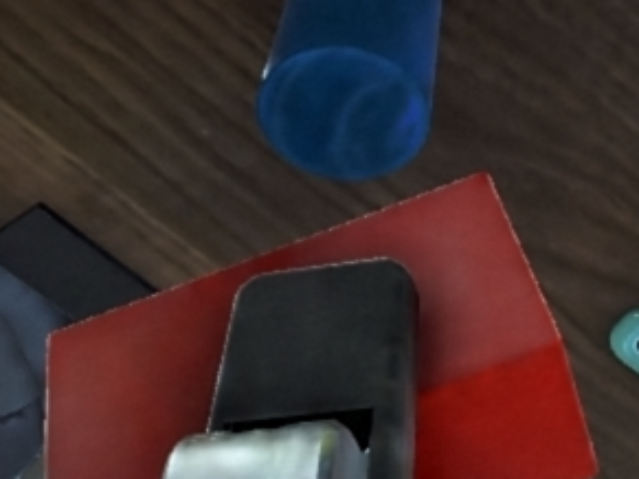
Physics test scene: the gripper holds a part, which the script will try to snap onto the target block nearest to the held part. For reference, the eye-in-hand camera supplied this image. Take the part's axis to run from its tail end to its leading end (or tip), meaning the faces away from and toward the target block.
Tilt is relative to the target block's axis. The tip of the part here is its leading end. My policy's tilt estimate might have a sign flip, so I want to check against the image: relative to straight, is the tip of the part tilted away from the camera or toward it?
The tip is tilted away from the camera.
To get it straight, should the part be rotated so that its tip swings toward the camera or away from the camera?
Toward the camera
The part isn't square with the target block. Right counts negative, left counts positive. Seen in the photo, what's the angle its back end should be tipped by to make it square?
17°
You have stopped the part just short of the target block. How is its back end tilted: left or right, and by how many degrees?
Right, 17°
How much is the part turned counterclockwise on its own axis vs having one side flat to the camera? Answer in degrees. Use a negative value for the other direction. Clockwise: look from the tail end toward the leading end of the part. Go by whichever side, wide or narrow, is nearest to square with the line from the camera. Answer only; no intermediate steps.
+10
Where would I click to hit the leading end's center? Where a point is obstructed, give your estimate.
(304, 317)
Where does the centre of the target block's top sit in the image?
(342, 117)
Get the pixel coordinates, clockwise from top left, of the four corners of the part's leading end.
(46, 331), (485, 166), (528, 305), (139, 455)
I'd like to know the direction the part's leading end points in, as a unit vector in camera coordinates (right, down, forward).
[-0.27, -0.57, 0.78]
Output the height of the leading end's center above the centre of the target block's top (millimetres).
44 mm
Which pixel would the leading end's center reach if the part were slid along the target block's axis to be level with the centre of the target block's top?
(342, 116)
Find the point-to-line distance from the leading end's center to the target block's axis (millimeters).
0 mm
